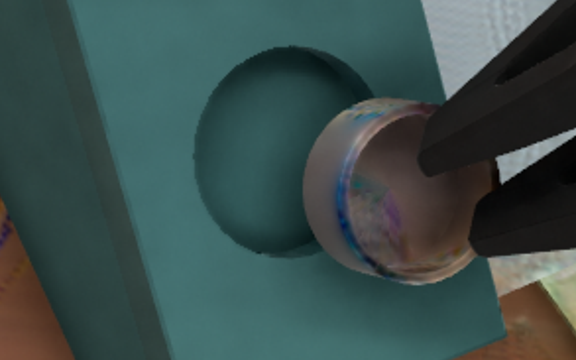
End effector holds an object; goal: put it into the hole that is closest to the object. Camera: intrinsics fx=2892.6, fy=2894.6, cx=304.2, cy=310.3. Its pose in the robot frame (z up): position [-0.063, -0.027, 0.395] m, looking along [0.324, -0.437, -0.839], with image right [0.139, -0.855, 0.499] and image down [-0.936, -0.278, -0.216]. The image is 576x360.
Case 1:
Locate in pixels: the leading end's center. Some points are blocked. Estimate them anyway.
(383, 186)
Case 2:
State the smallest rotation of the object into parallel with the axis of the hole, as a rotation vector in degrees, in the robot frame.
[0, 0, 0]
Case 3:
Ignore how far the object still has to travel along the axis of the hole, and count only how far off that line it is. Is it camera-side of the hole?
No.
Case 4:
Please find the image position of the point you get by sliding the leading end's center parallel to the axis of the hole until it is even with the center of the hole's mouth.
(367, 183)
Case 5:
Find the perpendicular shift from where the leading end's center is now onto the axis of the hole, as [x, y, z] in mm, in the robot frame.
[0.5, 13.6, 0.2]
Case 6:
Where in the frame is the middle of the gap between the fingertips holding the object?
(449, 191)
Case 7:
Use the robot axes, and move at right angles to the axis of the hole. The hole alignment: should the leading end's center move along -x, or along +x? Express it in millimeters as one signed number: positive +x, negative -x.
1
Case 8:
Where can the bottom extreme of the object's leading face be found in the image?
(366, 273)
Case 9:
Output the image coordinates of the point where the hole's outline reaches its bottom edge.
(271, 257)
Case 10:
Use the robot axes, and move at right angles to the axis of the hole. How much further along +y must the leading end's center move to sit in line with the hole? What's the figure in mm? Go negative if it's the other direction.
14
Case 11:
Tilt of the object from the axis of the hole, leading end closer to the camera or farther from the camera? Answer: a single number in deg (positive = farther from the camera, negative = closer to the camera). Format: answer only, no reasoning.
0.2
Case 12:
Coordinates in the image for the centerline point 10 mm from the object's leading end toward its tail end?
(413, 192)
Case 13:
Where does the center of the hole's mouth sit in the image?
(291, 152)
